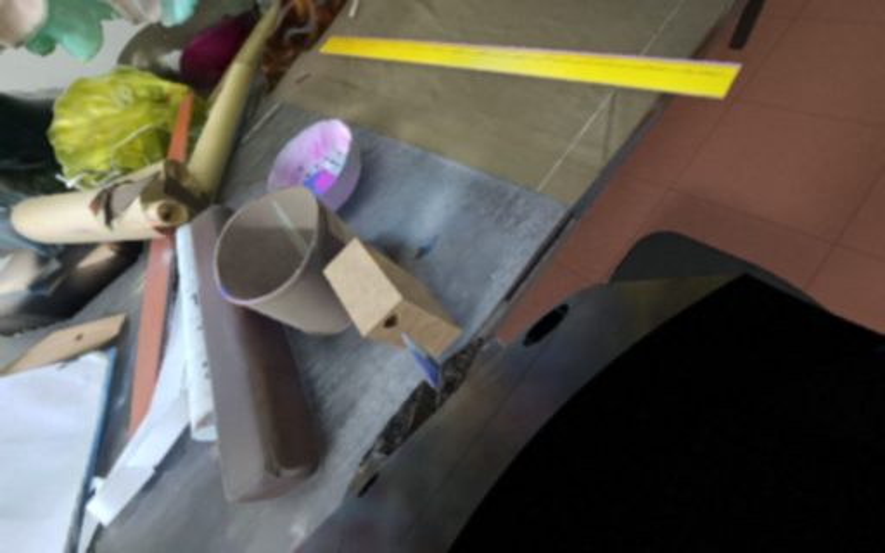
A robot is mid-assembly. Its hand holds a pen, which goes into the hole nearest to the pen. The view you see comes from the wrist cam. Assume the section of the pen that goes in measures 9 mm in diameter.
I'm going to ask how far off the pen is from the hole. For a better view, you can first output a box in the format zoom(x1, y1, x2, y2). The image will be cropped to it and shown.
zoom(320, 250, 500, 430)
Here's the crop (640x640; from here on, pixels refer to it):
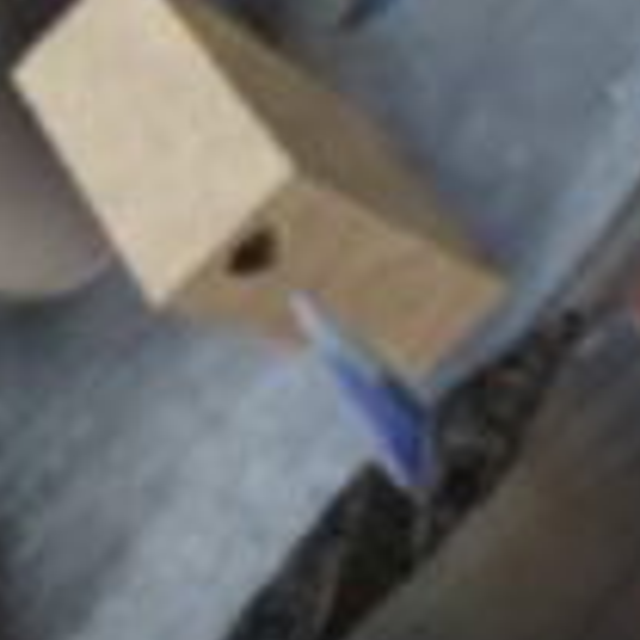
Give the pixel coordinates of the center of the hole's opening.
(259, 250)
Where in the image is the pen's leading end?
(291, 291)
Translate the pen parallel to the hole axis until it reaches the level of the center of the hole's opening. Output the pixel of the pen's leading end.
(267, 257)
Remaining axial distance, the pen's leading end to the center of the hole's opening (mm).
6.9 mm
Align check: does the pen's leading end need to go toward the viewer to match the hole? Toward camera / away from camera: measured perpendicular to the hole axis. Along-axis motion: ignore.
Yes
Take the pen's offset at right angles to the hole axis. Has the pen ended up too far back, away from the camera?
Yes
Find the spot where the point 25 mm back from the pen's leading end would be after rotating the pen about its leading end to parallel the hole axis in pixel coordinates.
(385, 425)
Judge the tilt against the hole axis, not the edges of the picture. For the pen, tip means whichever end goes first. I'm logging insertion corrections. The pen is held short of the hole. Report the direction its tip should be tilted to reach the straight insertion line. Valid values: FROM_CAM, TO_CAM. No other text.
FROM_CAM
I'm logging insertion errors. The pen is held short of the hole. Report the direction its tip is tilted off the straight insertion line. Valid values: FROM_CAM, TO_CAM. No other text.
TO_CAM
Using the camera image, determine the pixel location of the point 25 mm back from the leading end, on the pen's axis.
(399, 421)
